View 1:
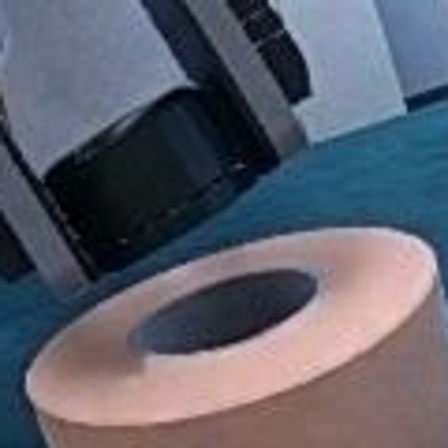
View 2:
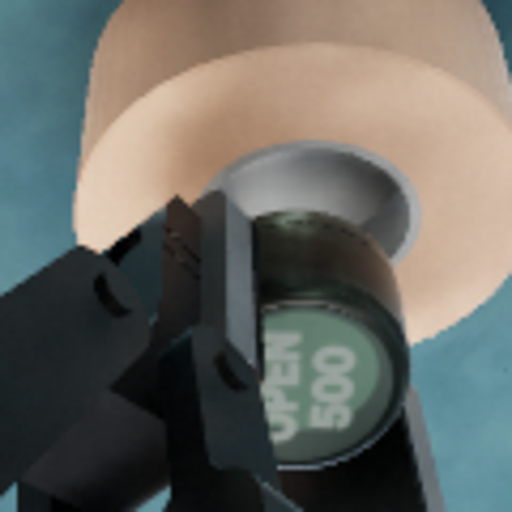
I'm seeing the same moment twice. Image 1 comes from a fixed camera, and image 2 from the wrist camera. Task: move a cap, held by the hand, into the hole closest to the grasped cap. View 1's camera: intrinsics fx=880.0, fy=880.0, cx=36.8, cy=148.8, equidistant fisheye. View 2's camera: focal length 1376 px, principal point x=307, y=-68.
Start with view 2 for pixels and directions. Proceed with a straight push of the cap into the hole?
No. Tilt the cap's rear end 15° away from the viewer, pivoting on its leading end. Move the cap 2.7 mm to the right and 2.0 mm away from the viewer. Then slide it straight in.
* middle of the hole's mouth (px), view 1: x=226, y=309
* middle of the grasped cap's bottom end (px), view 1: x=180, y=227
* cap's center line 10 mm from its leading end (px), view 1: x=147, y=173
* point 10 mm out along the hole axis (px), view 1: x=208, y=254
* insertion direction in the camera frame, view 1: [0.34, 0.94, 0.10]
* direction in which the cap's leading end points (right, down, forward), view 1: [0.52, 0.85, -0.08]
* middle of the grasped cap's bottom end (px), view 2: x=293, y=299
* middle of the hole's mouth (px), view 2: x=307, y=223
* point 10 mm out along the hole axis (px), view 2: x=310, y=274
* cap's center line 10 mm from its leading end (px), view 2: x=297, y=342
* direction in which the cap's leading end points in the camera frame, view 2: [-0.06, -0.33, 0.94]
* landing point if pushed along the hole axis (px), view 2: x=289, y=215
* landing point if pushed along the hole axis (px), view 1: x=210, y=318
